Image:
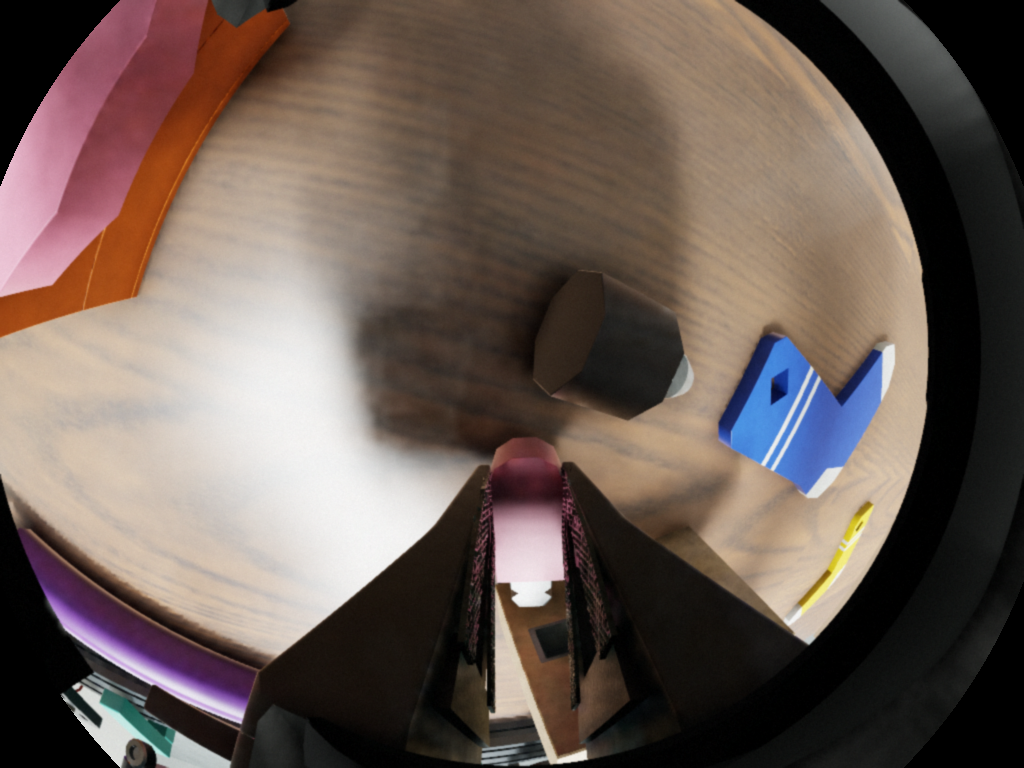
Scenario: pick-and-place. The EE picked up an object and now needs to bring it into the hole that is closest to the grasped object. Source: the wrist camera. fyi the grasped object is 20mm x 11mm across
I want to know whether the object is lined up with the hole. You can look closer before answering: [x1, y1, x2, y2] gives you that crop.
[310, 428, 650, 768]
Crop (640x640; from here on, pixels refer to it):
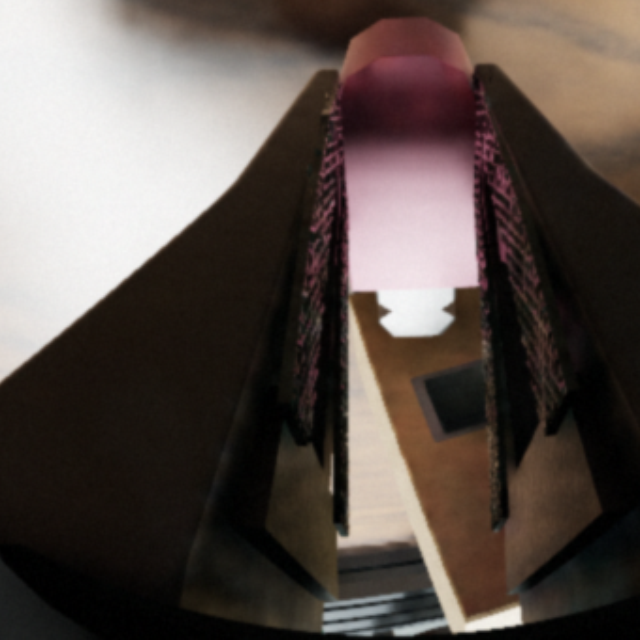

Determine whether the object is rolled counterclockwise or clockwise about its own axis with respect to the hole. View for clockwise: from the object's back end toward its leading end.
Clockwise

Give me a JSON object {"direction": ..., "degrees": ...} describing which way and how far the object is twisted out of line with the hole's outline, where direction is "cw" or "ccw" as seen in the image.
{"direction": "cw", "degrees": 16.1}

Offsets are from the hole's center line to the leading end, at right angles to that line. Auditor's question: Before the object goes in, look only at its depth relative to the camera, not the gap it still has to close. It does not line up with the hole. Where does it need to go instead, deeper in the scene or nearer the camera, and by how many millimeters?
Nearer the camera, 7 mm

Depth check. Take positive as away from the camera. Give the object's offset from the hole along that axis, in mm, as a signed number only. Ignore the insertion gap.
+7

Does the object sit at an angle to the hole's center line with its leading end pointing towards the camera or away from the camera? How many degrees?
Towards, 2.1°

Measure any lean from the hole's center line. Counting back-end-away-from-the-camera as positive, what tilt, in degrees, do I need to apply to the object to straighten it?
-2.1 degrees

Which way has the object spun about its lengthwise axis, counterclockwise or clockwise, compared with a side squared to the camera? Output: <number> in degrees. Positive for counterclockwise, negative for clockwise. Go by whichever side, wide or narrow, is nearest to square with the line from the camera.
-0.7

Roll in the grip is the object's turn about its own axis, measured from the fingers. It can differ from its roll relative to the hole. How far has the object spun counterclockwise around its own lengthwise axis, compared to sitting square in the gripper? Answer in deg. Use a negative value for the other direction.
-0.9

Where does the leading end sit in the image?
[417, 326]

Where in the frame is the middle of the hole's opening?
[490, 390]

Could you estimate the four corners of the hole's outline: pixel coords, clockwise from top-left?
[422, 380], [532, 347], [560, 396], [444, 434]

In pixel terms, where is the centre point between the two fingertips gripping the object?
[407, 99]

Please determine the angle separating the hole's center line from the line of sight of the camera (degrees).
32.0°

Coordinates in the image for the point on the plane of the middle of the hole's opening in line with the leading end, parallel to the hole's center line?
[418, 357]
